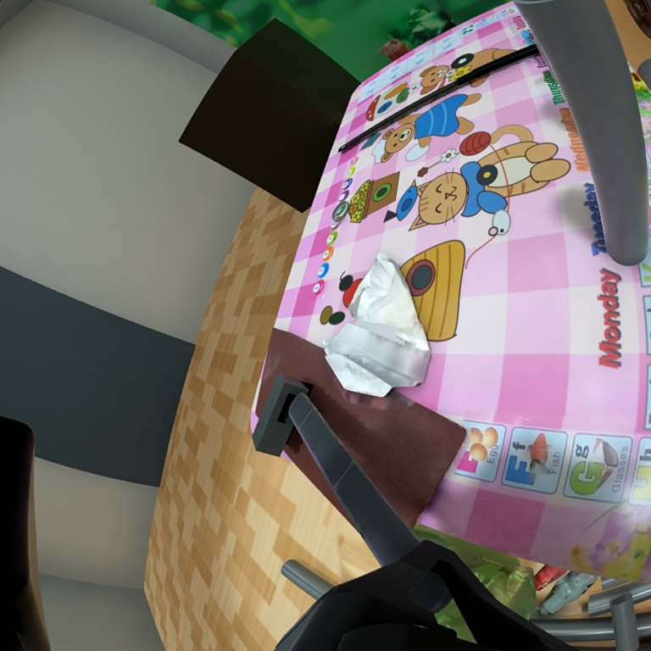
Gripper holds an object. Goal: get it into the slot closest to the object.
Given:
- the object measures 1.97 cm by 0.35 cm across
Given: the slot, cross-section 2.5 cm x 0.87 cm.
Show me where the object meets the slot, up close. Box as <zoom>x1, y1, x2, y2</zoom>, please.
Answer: <zoom>250, 360, 350, 460</zoom>
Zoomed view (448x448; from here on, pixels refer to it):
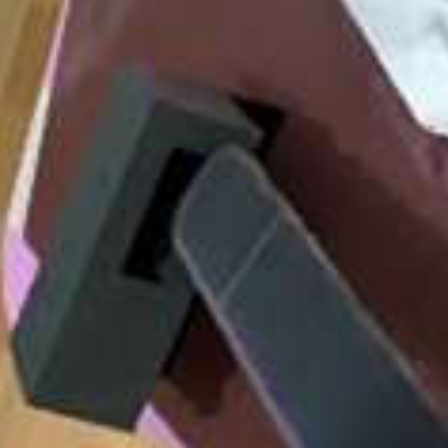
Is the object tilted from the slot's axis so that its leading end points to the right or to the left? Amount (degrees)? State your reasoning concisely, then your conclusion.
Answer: Leading end at (202, 180)
50 mm back along its center line: (294, 325)
If it were straight, that would be at (288, 299)
The difference has a component of 6.2 px to the right
At about 6.9 px/mm, that's 6.2 / 6.9 = 0.9 mm
Its tail end leans asin(0.9 / 50) = 1° that way, so its leading end points to the left
Answer: 1° left
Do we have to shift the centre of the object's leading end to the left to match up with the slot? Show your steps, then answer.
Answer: Leading end at (202, 180), slot at (169, 217)
Gap along the axis ≈ 0.9 mm
Pushed straight in, it lands at (200, 178)
Its miss has a component of 33.0 px to the right
Scale that way ≈ 5.69 px/mm
Offset = 33.0 / 5.69 = 5.8 mm
Answer: Yes
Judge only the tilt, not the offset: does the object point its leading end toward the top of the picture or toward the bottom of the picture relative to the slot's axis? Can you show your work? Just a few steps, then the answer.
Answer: Leading end at (202, 180)
50 mm back along its center line: (294, 325)
If it were straight, that would be at (288, 299)
The difference has a component of 27.2 px toward the bottom of the picture
At about 6.33 px/mm, that's 27.2 / 6.33 = 4.3 mm
Its tail end leans asin(4.3 / 50) = 5° that way, so its leading end points toward the top of the picture
Answer: Up
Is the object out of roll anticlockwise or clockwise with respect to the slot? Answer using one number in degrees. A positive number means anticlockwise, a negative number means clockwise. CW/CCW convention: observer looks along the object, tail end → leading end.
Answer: -10
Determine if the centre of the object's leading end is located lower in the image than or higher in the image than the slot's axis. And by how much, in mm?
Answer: 6.6 mm higher
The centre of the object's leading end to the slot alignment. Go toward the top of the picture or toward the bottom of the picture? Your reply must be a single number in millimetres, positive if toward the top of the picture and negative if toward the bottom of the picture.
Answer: -6.6
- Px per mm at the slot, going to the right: 5.7
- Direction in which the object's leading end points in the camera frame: [-0.34, -0.20, 0.92]
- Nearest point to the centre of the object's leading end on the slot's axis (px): (170, 219)
